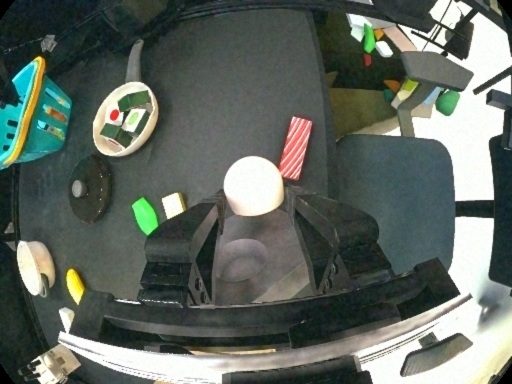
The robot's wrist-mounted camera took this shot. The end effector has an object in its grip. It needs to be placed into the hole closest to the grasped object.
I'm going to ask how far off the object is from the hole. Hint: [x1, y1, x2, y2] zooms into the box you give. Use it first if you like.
[150, 100, 370, 320]
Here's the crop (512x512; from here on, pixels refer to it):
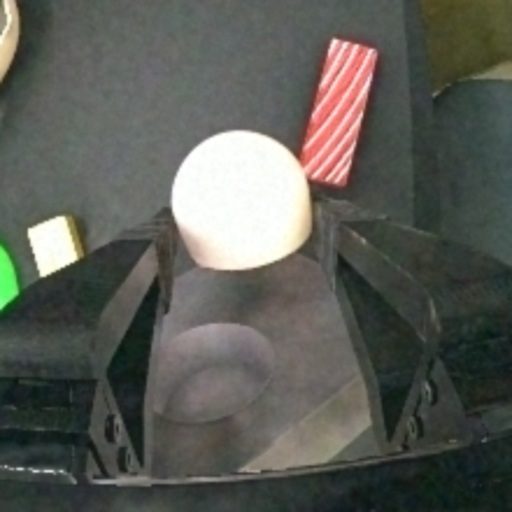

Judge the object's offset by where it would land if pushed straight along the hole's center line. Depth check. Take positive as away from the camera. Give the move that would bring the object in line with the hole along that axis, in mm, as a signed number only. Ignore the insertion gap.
-17.0

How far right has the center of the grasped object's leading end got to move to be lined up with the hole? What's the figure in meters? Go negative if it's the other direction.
-0.0232

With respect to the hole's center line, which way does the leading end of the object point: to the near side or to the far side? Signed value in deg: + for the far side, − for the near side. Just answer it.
-1

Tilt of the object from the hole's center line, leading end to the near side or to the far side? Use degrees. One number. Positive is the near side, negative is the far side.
1
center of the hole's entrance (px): (206, 368)
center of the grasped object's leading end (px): (250, 238)
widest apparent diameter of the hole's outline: 138 px
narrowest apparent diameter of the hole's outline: 94 px
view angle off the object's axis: 62°
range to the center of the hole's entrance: 14.7 cm
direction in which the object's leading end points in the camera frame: [0.21, 0.88, 0.43]
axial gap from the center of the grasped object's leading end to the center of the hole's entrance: 0.0285 m
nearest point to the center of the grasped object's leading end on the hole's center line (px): (178, 292)
